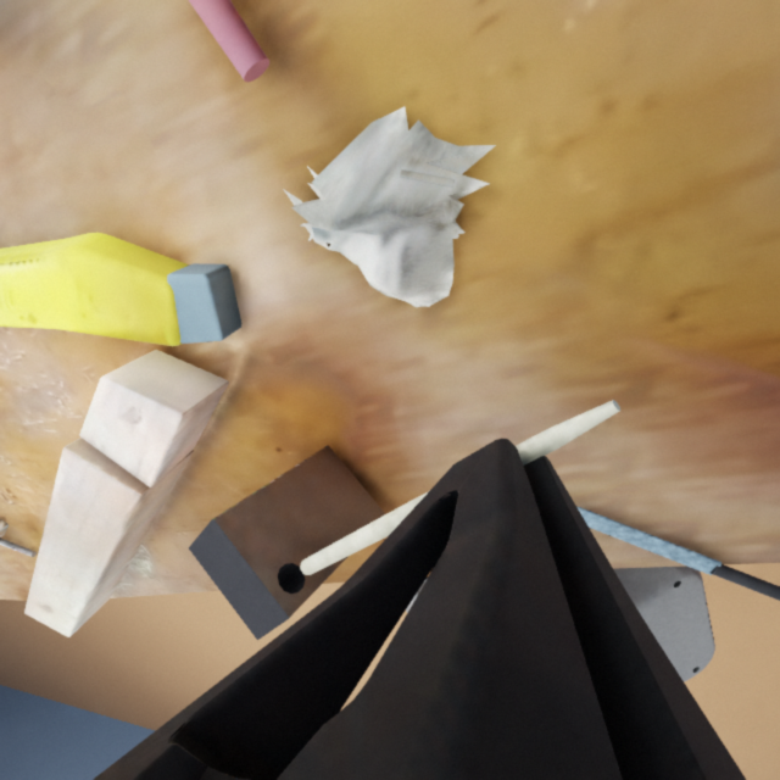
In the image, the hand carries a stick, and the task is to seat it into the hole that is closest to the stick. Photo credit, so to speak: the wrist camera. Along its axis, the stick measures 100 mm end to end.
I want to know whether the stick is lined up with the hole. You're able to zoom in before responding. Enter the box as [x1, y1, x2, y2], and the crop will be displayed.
[250, 500, 380, 630]
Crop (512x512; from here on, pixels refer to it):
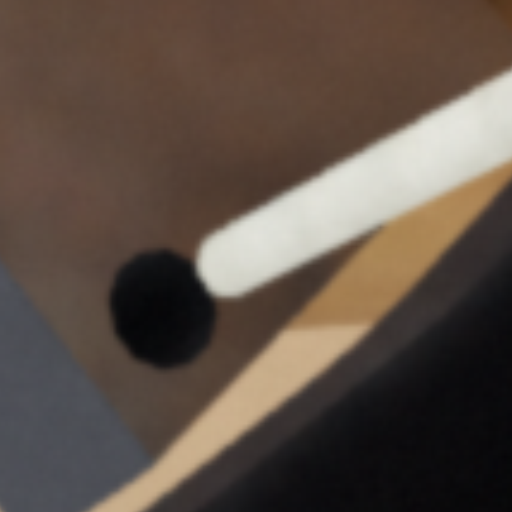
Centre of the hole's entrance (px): (163, 308)
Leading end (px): (226, 264)
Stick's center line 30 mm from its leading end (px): (453, 144)
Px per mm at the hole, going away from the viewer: 11.6
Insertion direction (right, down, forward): [-0.58, 0.60, 0.55]
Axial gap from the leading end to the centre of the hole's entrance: 9.5 mm
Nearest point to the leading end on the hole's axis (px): (221, 261)
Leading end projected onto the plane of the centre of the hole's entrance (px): (167, 310)
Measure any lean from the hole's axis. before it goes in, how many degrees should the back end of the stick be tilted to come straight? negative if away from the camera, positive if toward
-3°
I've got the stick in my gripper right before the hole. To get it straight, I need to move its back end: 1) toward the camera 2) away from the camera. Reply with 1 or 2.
2
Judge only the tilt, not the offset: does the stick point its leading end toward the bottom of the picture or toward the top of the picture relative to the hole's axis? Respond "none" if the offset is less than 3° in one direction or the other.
Up
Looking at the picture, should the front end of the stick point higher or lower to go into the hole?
lower
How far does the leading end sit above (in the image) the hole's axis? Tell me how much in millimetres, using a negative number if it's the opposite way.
-0.3
